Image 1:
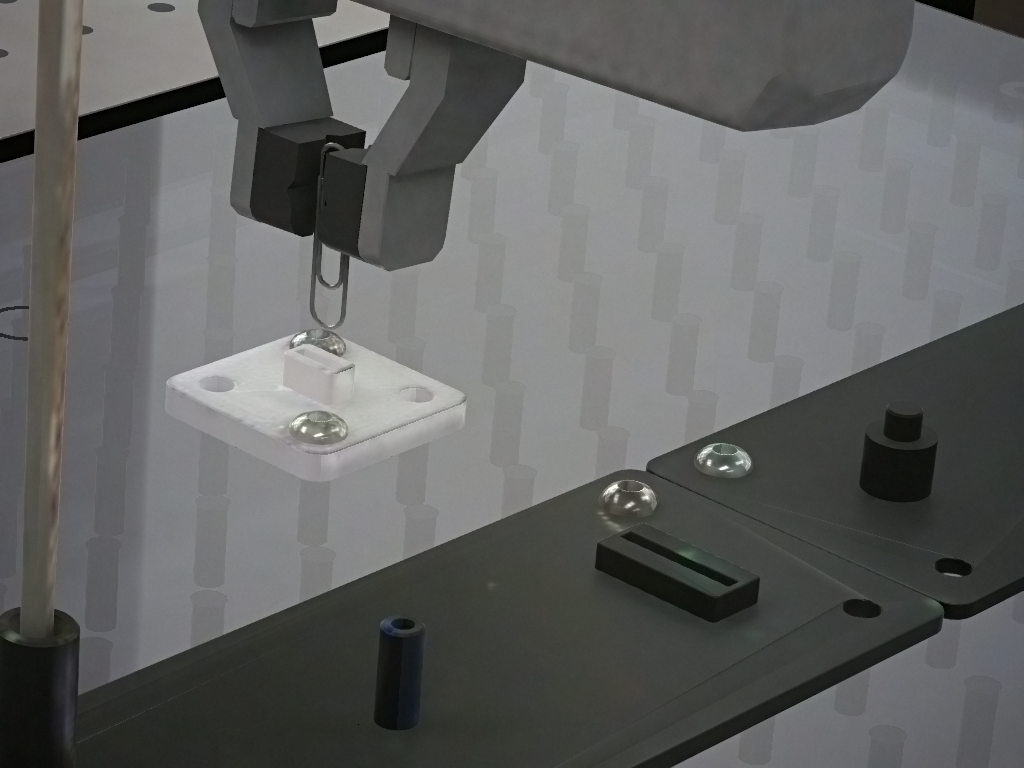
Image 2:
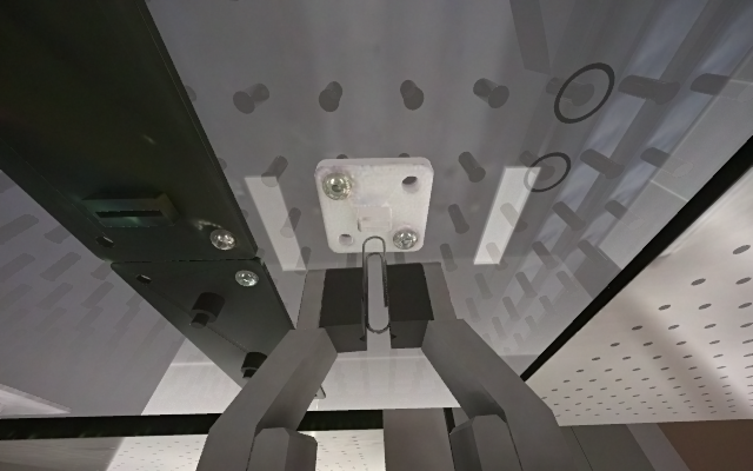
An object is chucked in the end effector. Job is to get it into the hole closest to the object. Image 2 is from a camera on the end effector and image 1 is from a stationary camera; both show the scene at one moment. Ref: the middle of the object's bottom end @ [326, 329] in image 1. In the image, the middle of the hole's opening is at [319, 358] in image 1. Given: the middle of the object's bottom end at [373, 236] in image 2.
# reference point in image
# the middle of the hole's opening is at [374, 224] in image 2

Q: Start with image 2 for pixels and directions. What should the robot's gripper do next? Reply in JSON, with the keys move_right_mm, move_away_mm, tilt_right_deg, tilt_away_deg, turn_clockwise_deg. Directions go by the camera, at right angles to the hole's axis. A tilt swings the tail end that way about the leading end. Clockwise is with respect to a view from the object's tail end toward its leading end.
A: {"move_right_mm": 0.5, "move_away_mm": -0.8, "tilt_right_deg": -1, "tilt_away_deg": -1, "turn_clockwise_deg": 8}

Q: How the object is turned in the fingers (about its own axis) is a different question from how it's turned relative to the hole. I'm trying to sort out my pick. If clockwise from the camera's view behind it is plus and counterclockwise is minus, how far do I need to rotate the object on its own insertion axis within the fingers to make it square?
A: 6°

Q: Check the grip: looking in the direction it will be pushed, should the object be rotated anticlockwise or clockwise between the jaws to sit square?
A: It should be rotated clockwise between the jaws.
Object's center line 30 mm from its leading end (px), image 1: [336, 169]
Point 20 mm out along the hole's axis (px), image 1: [325, 254]
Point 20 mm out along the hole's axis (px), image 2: [375, 266]
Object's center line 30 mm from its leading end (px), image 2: [376, 316]
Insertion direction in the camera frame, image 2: [-0.02, -0.65, 0.76]
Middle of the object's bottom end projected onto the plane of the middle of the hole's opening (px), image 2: [373, 226]
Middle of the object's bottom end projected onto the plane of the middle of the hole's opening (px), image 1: [324, 358]
